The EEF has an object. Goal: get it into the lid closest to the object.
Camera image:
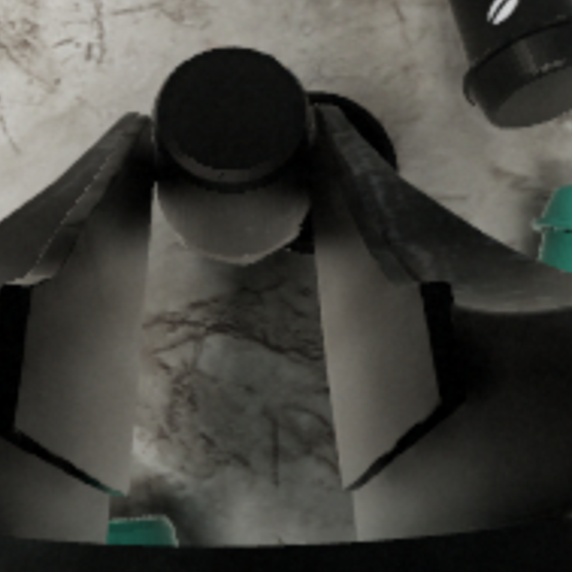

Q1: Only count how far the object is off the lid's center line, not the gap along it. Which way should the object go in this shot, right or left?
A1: It should go right.
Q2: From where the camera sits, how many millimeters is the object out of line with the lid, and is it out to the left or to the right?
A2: 17 mm, to the left
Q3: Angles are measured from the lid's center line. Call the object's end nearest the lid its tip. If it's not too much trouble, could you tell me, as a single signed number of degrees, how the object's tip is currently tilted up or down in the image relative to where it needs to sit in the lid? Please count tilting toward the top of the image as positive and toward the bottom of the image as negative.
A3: -6°
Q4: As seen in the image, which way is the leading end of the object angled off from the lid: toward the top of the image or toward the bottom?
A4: bottom
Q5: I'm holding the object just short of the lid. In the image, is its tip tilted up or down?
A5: Down
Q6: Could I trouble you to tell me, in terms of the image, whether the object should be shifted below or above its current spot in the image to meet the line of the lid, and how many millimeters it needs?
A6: Above, 7 mm
